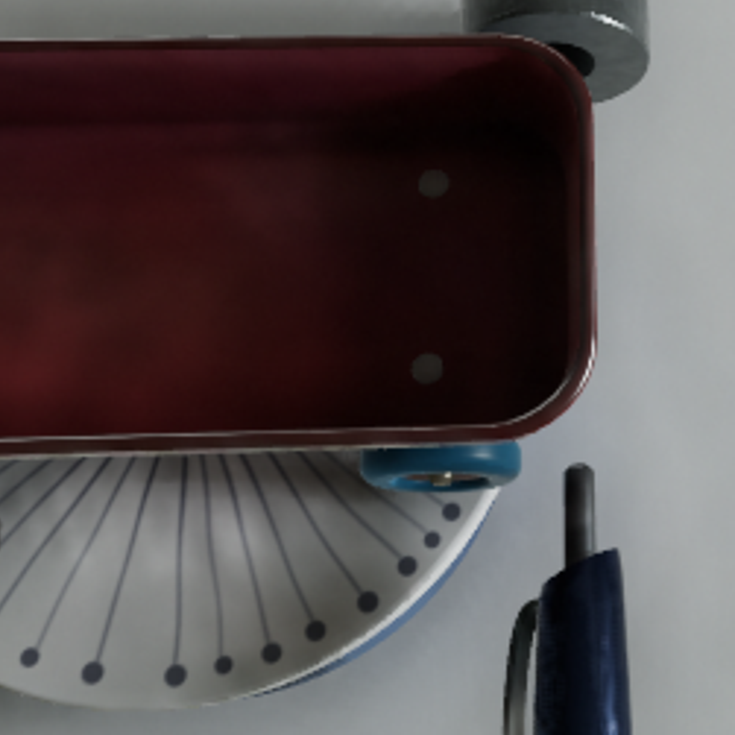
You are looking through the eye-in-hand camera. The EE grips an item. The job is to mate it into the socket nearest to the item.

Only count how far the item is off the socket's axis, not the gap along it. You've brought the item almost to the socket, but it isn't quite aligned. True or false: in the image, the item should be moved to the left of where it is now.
True

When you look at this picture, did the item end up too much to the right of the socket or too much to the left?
right

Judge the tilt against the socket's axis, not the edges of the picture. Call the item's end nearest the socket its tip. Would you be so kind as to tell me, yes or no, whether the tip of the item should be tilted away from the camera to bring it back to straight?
No

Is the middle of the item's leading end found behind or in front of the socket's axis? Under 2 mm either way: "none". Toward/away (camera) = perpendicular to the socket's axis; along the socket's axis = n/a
none
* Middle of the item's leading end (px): [578, 465]
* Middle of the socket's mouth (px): [555, 63]
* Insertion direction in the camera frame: [-0.03, -0.94, 0.33]
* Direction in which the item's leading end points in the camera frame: [-0.05, -0.89, 0.45]
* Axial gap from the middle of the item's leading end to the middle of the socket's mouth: 59.4 mm
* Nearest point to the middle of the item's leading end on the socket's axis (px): [556, 465]
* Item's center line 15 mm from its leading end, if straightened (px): [579, 582]
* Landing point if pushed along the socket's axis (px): [574, 65]
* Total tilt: 8°
